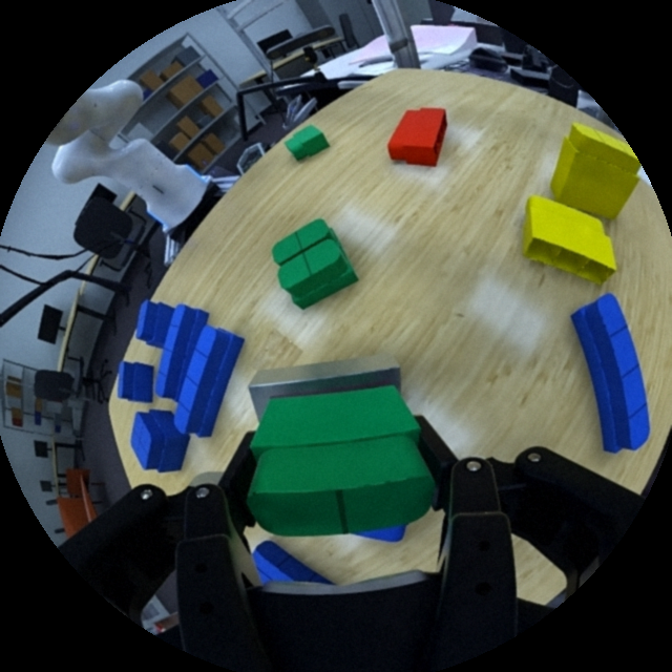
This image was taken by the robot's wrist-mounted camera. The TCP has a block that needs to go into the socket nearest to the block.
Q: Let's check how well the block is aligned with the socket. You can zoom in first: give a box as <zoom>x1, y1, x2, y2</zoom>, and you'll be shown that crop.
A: <zoom>150, 300, 460, 610</zoom>
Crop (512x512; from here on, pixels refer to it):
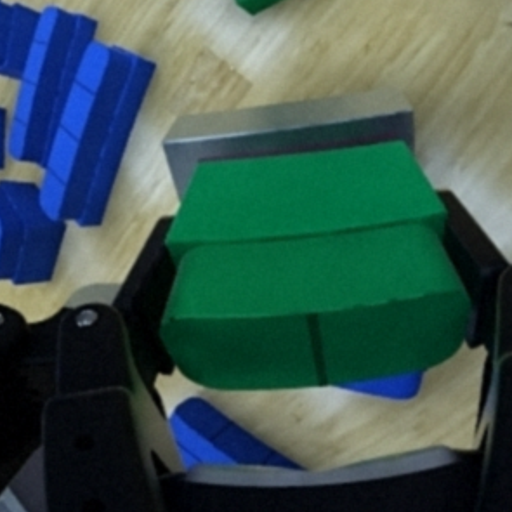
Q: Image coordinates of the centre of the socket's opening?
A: (303, 190)
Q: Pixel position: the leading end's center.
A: (305, 197)
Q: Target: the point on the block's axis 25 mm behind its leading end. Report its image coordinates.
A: (309, 248)
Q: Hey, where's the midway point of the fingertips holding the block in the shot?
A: (308, 233)
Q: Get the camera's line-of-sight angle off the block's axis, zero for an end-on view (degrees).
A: 33
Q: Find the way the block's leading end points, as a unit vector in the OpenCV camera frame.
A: [-0.04, -0.23, 0.97]
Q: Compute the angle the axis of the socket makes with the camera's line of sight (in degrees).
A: 33
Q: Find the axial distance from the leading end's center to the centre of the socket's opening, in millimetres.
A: 24.7
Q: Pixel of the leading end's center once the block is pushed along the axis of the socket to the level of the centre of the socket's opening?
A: (302, 159)
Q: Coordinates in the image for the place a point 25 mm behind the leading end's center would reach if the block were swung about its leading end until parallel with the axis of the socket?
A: (310, 249)
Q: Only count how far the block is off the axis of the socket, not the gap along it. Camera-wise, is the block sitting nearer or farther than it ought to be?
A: nearer
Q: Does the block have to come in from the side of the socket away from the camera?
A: No
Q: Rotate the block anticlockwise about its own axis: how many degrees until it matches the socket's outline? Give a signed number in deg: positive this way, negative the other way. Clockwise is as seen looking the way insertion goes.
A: +1
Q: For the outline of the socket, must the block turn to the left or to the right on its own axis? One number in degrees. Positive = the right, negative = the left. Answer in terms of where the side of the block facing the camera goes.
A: -1
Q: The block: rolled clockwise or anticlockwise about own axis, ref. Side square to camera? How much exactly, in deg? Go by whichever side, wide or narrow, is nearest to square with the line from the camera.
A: 2° anticlockwise
